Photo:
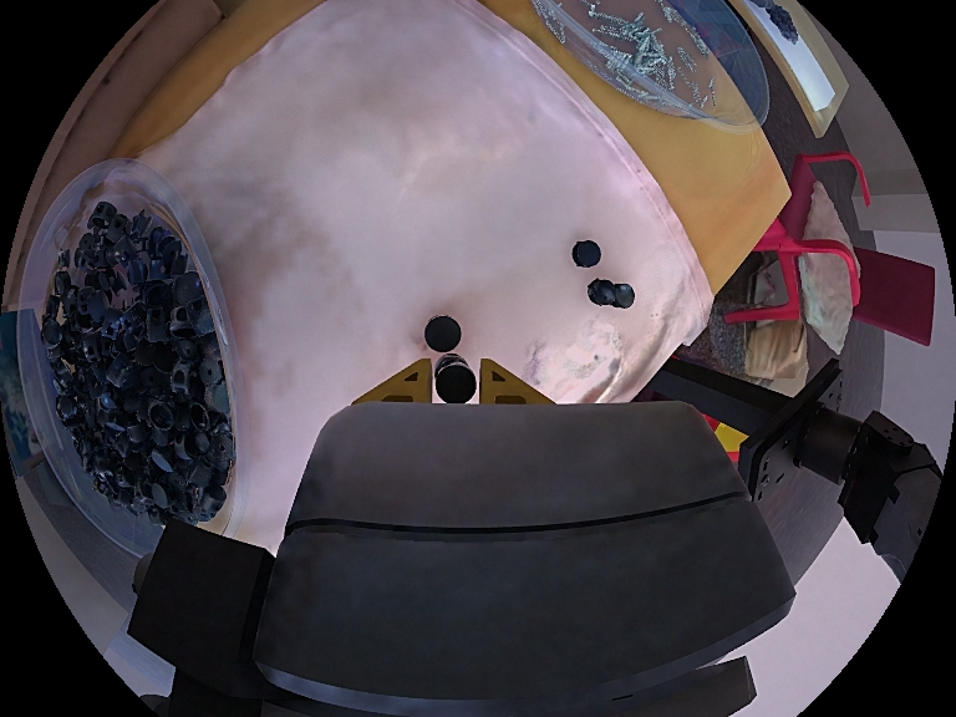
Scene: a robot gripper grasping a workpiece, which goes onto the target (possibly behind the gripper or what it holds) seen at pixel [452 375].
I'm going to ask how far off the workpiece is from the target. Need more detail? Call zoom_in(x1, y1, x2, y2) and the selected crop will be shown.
zoom_in(400, 310, 530, 440)
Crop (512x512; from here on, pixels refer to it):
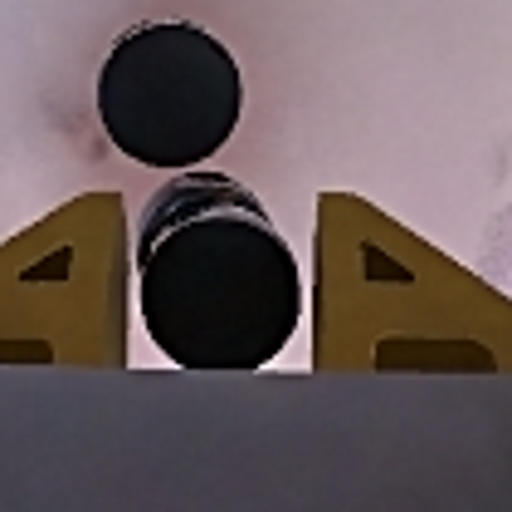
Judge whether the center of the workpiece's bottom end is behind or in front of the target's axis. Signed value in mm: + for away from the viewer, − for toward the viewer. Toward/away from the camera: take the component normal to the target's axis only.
0.3
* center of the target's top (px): (208, 257)
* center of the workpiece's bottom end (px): (219, 279)
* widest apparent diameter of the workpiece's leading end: 152 px
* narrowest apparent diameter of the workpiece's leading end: 149 px
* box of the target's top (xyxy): [137, 186, 279, 325]
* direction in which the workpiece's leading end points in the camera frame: [-0.08, -0.13, 0.99]
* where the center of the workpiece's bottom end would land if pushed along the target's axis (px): (211, 259)
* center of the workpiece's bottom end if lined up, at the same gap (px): (216, 277)
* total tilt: 6°
